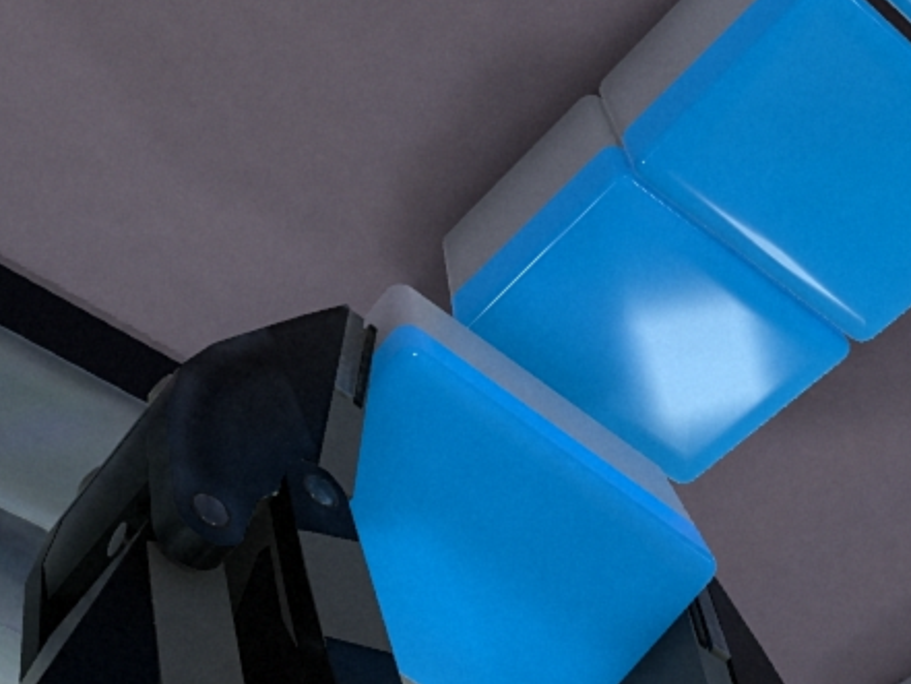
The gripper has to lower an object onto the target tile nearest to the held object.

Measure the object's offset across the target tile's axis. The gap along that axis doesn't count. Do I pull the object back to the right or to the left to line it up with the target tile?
right

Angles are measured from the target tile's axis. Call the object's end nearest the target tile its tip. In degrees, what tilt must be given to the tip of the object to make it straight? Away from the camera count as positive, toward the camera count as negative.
-16°

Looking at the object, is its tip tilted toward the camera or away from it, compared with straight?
away

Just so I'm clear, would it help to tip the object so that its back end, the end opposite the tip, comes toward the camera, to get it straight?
No

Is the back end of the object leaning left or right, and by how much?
Right, 5°

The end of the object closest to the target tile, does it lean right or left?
It leans left.

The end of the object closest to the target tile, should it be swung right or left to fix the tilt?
It should be swung right.

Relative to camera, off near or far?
Far
